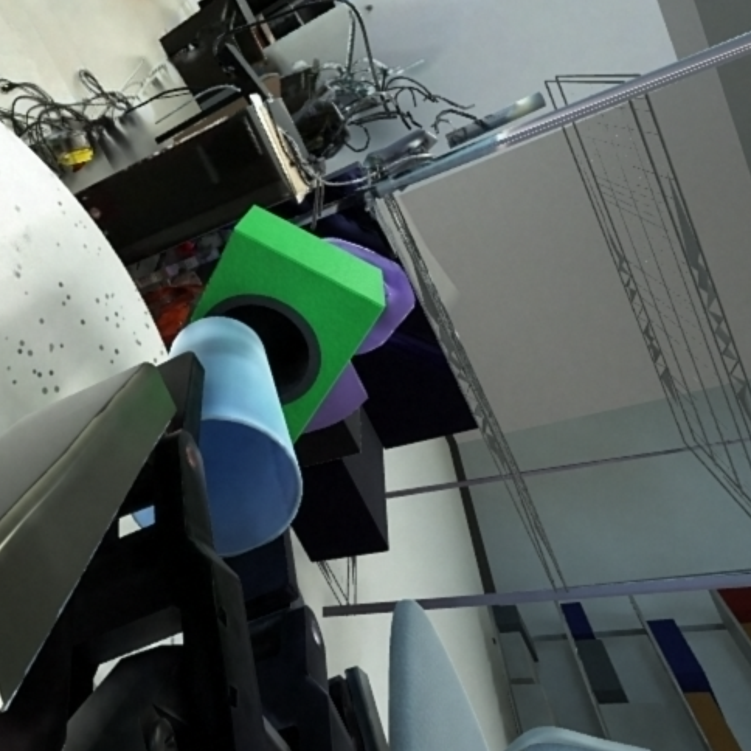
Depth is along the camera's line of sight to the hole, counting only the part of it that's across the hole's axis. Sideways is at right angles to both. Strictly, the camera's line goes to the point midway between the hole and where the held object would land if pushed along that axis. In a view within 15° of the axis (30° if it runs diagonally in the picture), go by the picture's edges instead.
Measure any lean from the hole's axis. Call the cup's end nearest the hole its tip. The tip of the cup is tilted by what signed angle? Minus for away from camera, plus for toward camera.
-5°

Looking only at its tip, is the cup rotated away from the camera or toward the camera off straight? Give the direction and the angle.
Away from the camera, 5°

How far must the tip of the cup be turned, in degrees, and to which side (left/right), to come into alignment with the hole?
14 degrees, right

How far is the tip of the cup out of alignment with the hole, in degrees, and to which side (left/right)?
14 degrees, left

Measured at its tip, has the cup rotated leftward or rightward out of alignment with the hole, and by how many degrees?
Leftward, 14°

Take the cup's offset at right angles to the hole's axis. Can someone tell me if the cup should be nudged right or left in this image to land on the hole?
It should be nudged right.

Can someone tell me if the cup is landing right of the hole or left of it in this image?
It's landing left of it.
